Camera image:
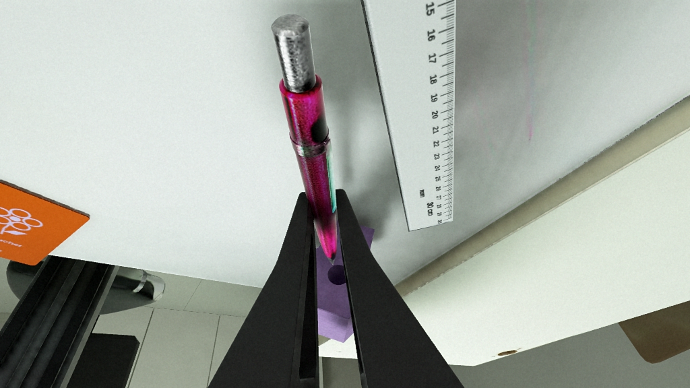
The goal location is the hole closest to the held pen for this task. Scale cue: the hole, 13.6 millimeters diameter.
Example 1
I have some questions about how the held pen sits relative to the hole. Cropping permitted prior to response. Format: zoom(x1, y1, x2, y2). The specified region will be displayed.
zoom(280, 210, 380, 310)
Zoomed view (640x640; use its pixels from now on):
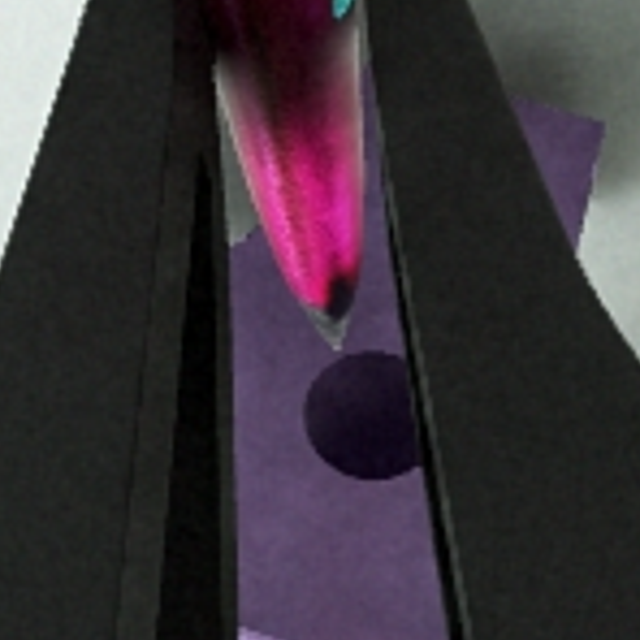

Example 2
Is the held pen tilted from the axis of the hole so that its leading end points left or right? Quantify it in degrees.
right, 3.9°

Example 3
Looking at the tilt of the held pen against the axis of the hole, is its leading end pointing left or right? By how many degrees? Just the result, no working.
right, 3.9°

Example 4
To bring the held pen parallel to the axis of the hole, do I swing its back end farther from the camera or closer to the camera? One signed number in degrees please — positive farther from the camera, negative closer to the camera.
11.8

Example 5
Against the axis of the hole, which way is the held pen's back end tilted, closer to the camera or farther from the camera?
closer

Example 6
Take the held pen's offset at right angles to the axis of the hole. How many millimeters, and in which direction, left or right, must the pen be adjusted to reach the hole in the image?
4.1 mm, right

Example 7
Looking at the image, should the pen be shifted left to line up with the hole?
No

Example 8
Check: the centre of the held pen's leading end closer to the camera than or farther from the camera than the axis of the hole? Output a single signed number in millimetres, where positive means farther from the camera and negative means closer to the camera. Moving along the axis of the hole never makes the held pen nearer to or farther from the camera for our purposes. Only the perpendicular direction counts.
3.4

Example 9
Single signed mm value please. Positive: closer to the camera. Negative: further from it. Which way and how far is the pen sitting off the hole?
-3.4

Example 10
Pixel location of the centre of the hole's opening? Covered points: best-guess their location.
(373, 414)

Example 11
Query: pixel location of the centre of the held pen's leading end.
(336, 344)

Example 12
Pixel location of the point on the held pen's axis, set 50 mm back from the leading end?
(300, 139)

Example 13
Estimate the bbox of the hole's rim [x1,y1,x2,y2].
[303, 351, 442, 480]

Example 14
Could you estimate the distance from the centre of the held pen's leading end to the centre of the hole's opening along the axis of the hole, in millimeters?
7.1 mm

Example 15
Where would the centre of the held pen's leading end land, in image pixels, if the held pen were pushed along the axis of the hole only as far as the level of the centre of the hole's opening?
(334, 379)

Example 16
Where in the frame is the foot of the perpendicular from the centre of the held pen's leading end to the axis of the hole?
(376, 380)
